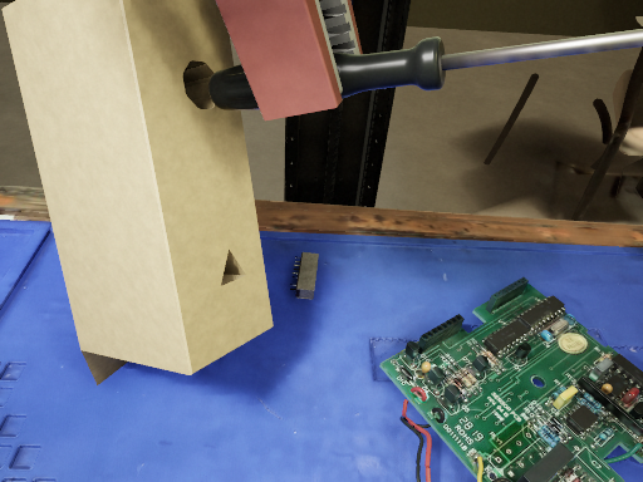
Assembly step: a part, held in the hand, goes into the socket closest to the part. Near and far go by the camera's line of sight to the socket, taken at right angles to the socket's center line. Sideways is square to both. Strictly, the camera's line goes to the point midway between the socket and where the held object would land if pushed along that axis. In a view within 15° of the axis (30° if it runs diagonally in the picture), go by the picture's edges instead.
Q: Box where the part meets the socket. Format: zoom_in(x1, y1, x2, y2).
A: zoom_in(160, 10, 290, 140)
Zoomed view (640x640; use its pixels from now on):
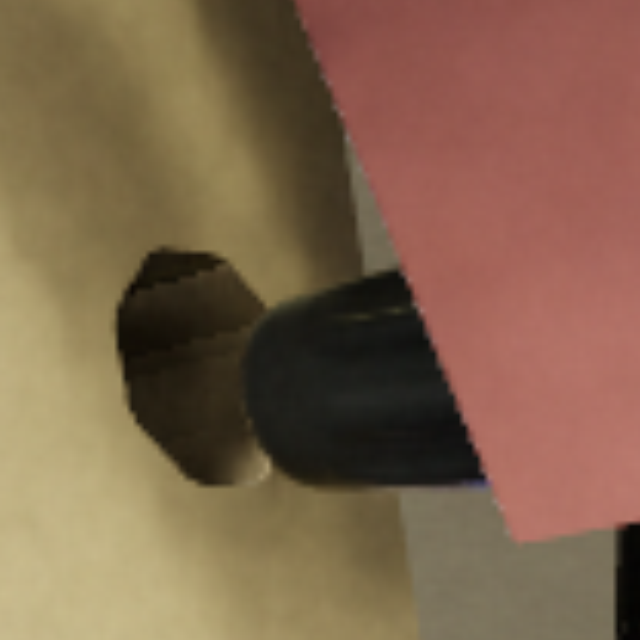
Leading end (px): (277,399)
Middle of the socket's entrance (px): (208,369)
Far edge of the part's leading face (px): (324,385)
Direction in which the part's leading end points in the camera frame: [-0.92, -0.02, 0.40]
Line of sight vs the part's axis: 55°
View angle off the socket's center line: 45°
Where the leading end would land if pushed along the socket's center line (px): (231,411)
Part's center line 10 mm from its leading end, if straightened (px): (414,365)
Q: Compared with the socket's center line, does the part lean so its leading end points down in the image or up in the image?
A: Up
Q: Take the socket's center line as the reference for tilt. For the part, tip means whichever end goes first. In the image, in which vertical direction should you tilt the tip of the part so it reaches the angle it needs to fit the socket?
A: Down
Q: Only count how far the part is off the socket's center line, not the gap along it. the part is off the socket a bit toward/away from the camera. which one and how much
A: away, 1 mm
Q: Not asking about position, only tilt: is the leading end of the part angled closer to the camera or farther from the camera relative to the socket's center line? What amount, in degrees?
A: Closer, 9°
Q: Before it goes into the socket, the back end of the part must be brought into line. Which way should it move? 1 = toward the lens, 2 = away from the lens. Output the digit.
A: 1
